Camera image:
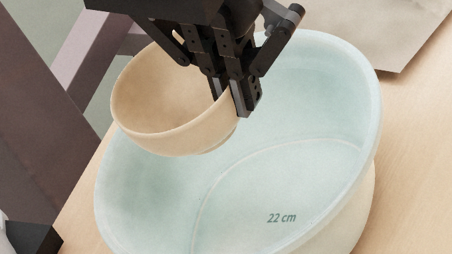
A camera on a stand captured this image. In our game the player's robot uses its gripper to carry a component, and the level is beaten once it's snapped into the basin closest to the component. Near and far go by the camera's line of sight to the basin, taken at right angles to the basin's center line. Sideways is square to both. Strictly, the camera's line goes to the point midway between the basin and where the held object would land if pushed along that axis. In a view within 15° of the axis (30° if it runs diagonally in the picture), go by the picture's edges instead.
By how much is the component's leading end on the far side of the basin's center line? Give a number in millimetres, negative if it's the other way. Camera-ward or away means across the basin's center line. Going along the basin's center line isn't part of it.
11.6
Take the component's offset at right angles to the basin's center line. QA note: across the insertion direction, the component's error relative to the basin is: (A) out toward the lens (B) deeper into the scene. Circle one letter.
B
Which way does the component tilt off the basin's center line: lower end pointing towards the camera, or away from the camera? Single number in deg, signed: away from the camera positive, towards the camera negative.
-1
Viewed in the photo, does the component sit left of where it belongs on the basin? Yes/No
Yes
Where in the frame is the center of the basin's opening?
(233, 148)
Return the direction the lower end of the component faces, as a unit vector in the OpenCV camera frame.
[0.47, 0.66, 0.59]
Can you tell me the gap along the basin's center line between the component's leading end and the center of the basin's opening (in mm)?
18.7 mm
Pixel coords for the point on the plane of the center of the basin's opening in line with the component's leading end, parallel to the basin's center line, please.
(219, 145)
